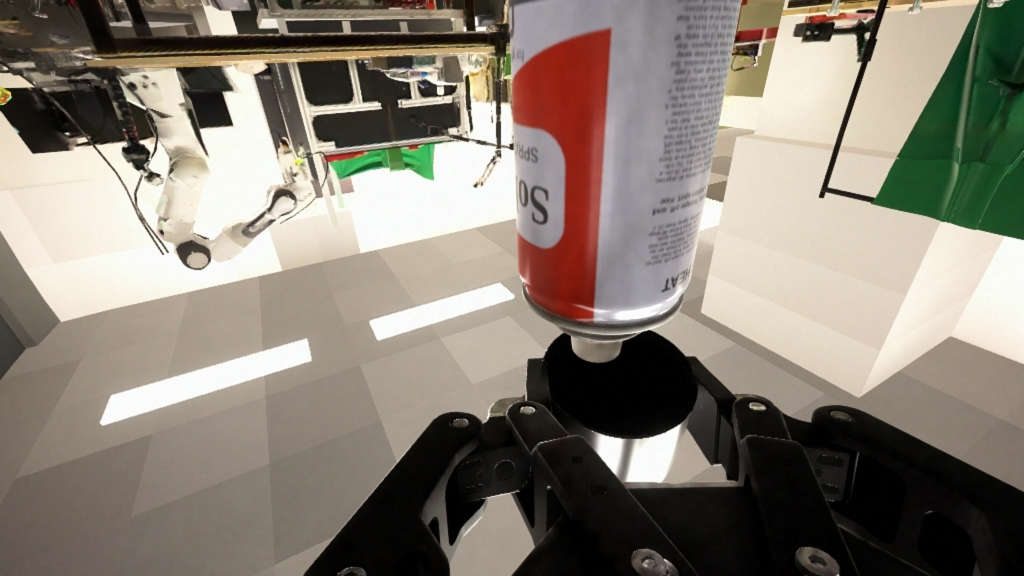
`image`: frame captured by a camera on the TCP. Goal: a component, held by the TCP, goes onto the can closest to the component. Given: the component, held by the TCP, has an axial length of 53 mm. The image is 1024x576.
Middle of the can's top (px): [596, 348]
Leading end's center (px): [617, 370]
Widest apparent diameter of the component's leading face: 159 px
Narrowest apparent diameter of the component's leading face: 114 px
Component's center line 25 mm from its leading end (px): [610, 415]
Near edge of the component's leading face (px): [613, 436]
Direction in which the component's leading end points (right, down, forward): [-0.04, -0.80, -0.60]
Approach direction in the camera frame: [-0.04, -0.88, -0.48]
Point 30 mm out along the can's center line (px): [591, 412]
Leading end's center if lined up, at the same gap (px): [595, 363]
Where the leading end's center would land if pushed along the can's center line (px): [618, 356]

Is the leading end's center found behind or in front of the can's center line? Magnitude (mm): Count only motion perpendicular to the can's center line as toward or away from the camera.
3 mm in front

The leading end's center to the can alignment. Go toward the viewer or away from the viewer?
Away

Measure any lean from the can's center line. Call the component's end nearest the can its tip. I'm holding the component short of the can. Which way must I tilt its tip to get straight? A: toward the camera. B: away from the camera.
B

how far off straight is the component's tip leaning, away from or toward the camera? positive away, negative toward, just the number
-8°

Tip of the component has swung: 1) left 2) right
2

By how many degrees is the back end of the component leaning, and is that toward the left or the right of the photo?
2°, toward the left.
